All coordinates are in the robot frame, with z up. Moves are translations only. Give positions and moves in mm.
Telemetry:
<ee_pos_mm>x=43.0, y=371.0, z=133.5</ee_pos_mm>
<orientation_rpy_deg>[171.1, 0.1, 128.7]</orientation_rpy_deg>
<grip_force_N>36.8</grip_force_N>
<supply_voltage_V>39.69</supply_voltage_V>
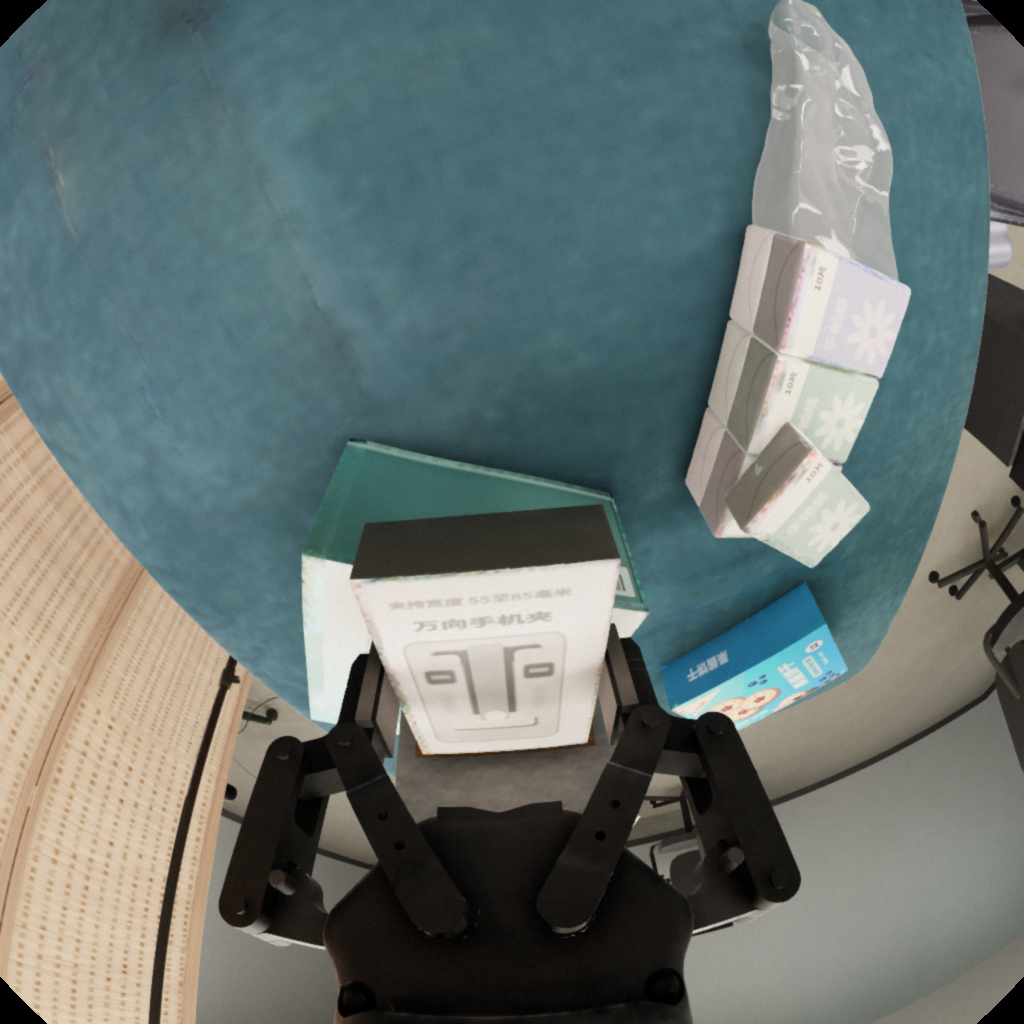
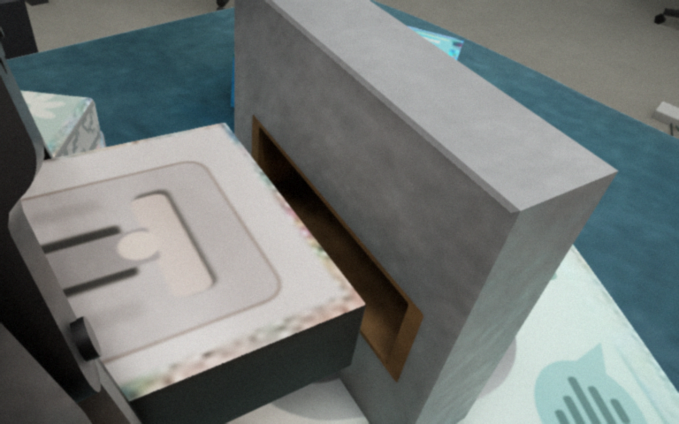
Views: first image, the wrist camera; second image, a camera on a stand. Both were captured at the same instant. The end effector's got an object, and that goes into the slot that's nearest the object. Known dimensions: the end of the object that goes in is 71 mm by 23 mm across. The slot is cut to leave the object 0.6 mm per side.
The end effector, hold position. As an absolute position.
x=43.0, y=371.0, z=133.5
